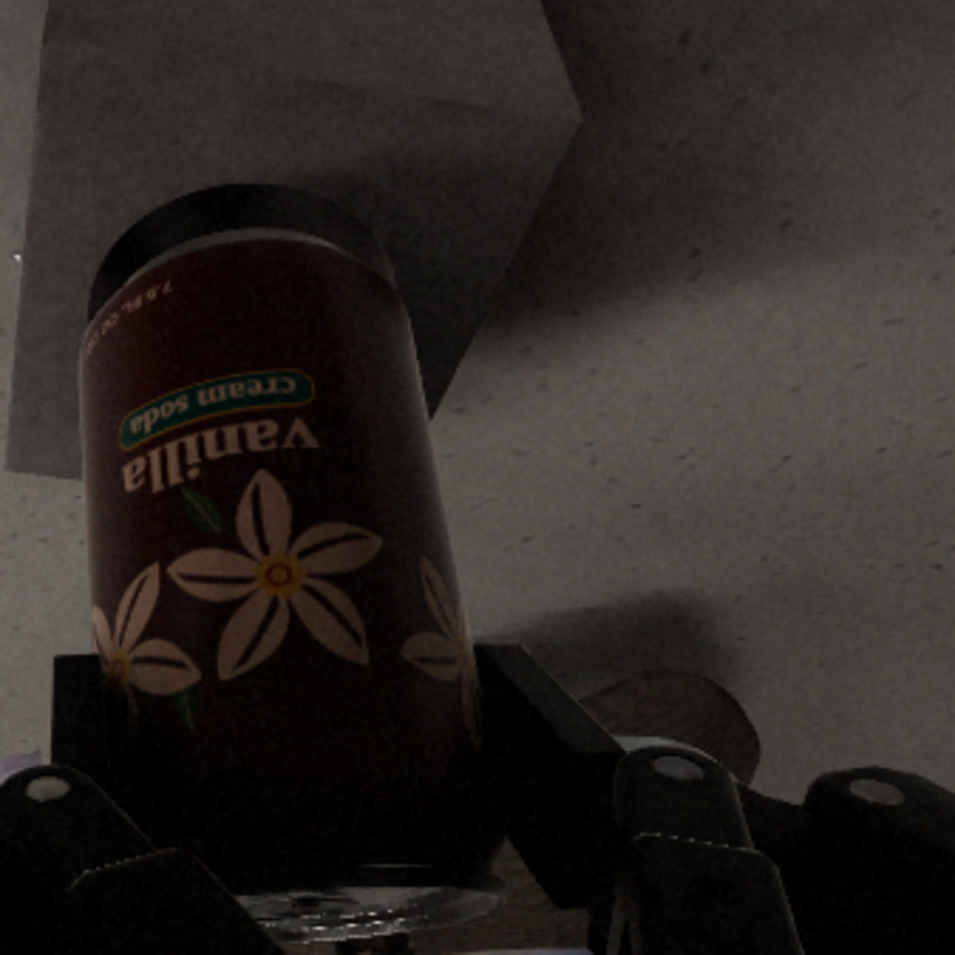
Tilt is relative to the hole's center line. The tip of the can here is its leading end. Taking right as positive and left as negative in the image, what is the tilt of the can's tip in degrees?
-4°
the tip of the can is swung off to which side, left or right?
left
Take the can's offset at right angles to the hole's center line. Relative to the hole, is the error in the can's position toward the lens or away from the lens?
Toward the lens
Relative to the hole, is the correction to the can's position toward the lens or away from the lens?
Away from the lens
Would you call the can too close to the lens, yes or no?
Yes
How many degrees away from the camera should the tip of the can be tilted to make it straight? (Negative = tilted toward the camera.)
13°
